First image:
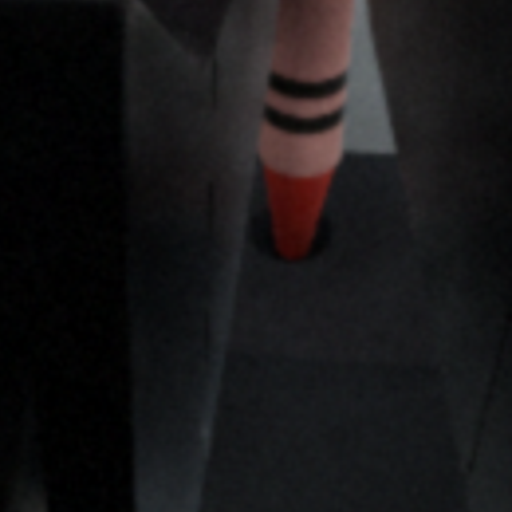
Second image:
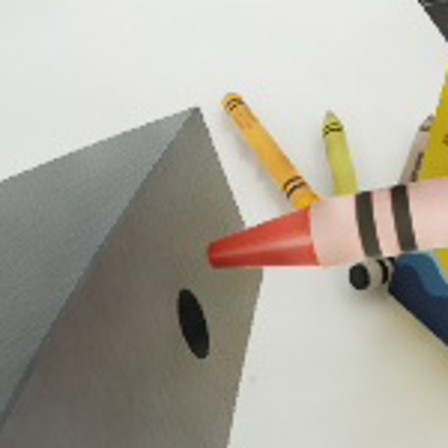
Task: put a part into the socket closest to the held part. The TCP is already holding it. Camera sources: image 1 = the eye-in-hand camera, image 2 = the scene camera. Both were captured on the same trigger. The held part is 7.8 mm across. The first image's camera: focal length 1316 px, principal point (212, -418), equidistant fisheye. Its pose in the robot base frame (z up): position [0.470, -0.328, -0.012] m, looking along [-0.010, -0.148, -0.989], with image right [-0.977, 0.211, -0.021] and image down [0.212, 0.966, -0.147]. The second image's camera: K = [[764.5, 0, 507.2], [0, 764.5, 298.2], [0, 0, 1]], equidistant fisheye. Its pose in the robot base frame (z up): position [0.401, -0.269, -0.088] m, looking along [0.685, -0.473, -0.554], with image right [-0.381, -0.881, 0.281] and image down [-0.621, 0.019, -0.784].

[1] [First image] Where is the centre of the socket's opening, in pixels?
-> (290, 231)

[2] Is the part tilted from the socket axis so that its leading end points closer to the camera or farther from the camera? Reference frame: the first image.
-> closer

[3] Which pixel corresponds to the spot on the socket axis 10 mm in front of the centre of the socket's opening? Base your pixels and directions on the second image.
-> (265, 302)

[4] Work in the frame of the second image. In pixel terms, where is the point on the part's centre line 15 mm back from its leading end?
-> (332, 231)

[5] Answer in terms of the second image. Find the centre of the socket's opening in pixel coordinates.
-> (193, 323)

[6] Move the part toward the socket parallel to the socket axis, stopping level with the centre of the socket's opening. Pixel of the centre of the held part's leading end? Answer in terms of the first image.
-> (290, 289)

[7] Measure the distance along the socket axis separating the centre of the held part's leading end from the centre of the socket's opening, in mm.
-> 6.2

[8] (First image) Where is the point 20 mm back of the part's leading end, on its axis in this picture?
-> (303, 96)

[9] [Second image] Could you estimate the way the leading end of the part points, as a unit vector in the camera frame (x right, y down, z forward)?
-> [-0.98, 0.18, -0.06]

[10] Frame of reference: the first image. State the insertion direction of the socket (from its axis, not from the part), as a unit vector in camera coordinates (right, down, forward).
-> [0.02, 0.95, 0.32]

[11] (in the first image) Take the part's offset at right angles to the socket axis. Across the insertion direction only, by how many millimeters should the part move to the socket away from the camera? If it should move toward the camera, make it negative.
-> +8.5 mm

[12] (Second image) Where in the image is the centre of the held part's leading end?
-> (210, 255)

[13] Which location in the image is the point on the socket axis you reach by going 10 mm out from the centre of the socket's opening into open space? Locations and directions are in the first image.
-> (292, 167)

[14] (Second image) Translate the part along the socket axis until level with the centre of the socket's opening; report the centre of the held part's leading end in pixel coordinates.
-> (164, 270)

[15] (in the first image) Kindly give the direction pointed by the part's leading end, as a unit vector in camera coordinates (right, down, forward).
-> [-0.02, 0.97, 0.24]

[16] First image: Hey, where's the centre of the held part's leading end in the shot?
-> (292, 250)

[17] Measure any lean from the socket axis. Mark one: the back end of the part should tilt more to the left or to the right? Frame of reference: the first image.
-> left

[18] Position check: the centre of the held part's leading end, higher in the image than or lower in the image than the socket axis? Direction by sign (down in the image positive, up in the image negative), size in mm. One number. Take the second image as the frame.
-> -7.3

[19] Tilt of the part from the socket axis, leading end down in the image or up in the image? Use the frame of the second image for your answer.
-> up

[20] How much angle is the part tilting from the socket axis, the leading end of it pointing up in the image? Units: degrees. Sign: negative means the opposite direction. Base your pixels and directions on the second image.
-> 5
